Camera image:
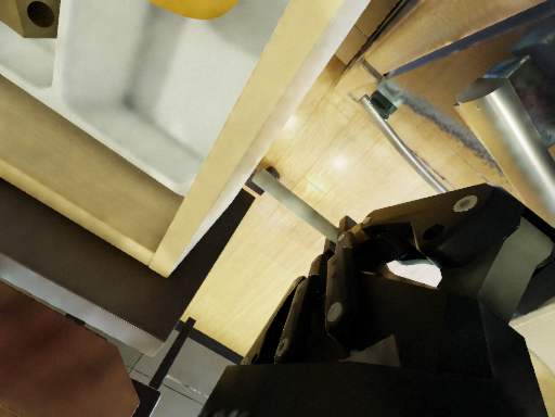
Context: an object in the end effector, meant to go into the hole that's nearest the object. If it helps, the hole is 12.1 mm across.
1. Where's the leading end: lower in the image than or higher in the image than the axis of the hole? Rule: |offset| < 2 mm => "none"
higher
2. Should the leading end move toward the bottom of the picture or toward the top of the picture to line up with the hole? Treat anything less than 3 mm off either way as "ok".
down
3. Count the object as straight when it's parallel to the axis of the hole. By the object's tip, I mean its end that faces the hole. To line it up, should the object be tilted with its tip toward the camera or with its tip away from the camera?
Tilt it 4° with its tip toward the camera.
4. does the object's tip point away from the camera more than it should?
yes
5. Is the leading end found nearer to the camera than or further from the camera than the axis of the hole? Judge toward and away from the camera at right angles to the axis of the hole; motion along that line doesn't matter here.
further
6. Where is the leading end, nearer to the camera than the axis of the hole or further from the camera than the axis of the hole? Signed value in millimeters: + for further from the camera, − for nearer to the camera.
2
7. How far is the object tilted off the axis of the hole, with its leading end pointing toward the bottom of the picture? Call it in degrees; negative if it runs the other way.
0
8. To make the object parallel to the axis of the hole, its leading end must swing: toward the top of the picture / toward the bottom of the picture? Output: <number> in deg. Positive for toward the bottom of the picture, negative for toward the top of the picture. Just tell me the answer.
0
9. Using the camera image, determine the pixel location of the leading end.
x=256, y=173
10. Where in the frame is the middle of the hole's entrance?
x=41, y=14
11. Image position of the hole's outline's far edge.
x=52, y=23
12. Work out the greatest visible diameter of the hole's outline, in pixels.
30 px
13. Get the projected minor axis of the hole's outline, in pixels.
23 px
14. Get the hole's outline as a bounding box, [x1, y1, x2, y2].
[27, 1, 54, 27]
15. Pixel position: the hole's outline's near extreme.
x=28, y=5
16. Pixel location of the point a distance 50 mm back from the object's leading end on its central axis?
x=315, y=220
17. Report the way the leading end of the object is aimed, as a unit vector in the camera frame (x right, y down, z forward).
[-0.79, -0.61, -0.10]
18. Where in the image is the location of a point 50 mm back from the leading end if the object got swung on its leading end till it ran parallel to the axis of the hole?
x=314, y=219
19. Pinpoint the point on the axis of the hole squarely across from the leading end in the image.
x=251, y=179
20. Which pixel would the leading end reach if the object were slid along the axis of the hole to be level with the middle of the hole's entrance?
x=49, y=10
